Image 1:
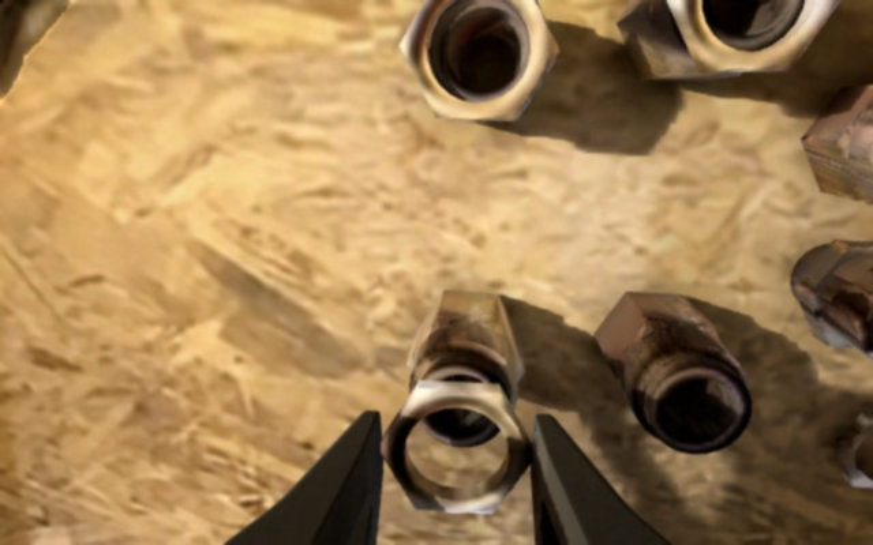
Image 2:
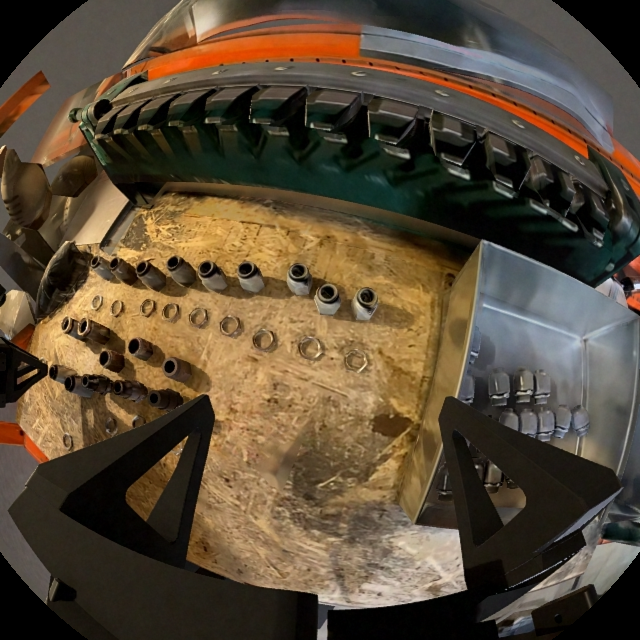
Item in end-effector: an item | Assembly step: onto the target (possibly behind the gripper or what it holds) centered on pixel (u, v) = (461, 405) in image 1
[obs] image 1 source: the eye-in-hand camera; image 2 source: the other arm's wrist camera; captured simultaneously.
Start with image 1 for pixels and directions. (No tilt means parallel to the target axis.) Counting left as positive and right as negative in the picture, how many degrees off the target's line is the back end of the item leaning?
-2°

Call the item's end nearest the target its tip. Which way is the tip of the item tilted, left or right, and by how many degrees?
Left, 2 degrees

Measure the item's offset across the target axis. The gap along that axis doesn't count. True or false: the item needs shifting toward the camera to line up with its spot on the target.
False
